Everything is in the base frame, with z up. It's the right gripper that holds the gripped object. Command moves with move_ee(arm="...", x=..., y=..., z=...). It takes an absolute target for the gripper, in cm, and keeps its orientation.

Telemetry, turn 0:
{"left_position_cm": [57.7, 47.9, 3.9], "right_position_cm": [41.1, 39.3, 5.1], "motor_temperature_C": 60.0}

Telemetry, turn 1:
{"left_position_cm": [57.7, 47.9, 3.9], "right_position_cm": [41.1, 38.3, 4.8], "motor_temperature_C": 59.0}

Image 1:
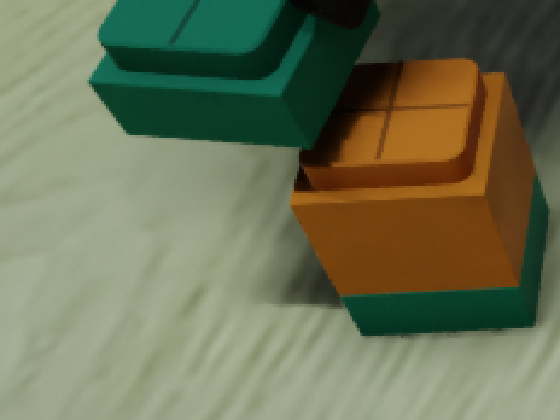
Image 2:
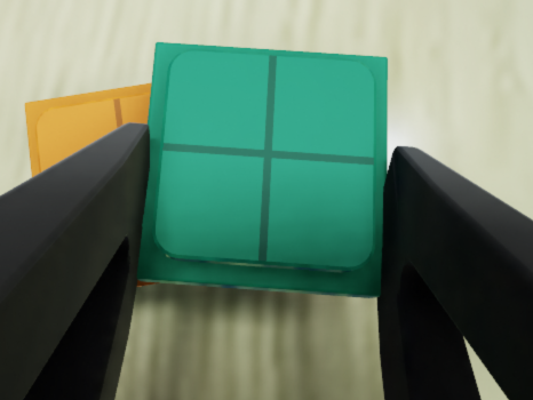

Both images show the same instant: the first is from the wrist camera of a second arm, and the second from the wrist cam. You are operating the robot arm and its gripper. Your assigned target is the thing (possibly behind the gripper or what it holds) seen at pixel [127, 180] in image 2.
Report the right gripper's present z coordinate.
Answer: 4.8 cm
